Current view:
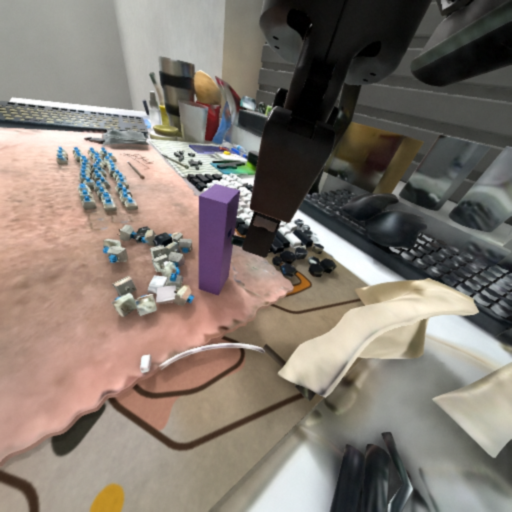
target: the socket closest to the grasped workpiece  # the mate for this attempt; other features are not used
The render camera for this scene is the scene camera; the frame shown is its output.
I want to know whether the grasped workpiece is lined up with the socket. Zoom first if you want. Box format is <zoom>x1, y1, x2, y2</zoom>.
<zoom>180, 180, 280, 280</zoom>
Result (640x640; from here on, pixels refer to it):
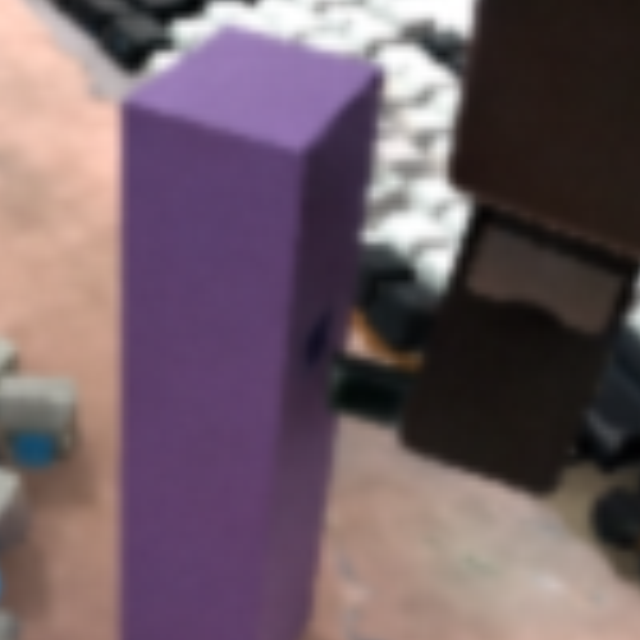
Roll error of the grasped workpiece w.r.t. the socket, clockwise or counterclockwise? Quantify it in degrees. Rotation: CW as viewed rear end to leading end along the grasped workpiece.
Hard to tell from this view: somewhere between 25.0° clockwise and 23.0° counterclockwise. A closer look or another angle would help.
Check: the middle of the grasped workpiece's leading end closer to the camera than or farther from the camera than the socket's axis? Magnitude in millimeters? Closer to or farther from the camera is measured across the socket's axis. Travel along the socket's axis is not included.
Unclear from this view: probably between 6 mm closer and 9 mm farther. I'd look again from closer, or from another side.
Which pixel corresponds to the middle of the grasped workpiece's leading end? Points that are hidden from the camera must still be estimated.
(325, 373)
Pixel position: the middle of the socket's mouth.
(317, 341)
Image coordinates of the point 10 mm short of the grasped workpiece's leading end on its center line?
(395, 396)
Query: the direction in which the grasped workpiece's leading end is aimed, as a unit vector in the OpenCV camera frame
[-0.95, -0.31, 0.03]
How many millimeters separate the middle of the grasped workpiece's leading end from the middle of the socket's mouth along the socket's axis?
2 mm
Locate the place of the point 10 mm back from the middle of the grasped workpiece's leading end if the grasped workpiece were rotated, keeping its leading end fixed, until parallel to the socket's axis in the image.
(395, 394)
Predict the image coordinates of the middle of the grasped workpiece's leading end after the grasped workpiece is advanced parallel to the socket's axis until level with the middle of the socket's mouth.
(314, 370)
